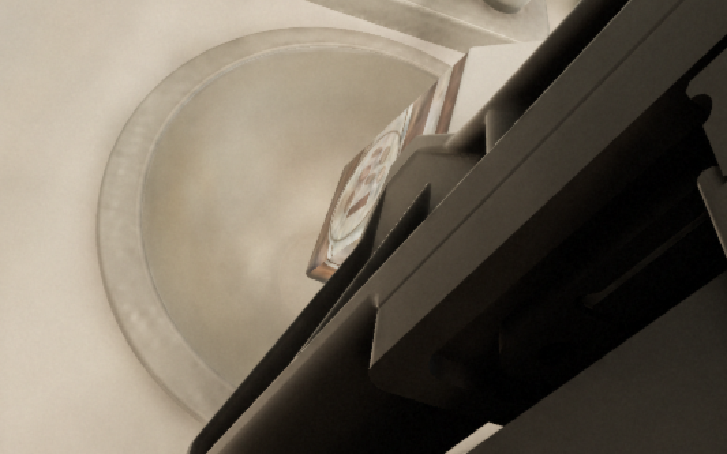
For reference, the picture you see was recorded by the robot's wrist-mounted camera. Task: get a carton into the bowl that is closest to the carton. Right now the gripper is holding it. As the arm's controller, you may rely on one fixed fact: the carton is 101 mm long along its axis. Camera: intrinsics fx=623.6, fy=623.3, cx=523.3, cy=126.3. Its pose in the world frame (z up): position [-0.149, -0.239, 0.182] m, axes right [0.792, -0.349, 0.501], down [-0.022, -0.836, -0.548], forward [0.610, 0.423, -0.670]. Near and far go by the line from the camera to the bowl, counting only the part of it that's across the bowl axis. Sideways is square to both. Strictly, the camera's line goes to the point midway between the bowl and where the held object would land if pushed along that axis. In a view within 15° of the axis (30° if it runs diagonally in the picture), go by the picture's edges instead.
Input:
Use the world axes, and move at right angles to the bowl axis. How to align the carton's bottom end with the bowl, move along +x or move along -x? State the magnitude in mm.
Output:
8.8 mm +x

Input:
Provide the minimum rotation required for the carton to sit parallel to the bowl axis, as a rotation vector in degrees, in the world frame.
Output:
[-9, -4, 0]

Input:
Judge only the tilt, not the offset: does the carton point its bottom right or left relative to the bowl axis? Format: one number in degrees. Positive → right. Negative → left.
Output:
-9

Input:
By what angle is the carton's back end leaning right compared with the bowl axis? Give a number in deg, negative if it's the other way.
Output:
9

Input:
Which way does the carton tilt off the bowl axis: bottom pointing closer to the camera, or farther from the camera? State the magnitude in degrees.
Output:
3 deg farther

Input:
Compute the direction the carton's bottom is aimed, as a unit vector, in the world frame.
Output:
[-0.07, 0.15, -0.99]

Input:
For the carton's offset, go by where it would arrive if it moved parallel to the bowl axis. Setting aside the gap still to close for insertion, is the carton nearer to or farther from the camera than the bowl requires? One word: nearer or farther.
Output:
nearer

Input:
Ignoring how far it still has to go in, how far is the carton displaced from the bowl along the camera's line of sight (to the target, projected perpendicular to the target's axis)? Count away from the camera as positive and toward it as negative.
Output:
-17.5 mm

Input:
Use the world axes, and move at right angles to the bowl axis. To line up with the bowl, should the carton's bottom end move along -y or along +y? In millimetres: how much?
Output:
16.5 mm +y

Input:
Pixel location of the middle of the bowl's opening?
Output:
(383, 206)

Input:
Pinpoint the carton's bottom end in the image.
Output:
(383, 240)

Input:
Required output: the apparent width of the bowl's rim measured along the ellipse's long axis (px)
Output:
429

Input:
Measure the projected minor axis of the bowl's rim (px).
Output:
370

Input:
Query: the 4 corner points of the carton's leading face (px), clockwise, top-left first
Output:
(345, 163), (448, 211), (422, 320), (303, 275)

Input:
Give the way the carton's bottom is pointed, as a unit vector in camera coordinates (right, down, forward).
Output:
[-0.60, 0.42, 0.68]

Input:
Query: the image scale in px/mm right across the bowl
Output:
3.0

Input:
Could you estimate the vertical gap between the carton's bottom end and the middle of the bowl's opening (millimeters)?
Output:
11.5

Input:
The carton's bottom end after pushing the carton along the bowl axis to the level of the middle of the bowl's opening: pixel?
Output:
(370, 255)
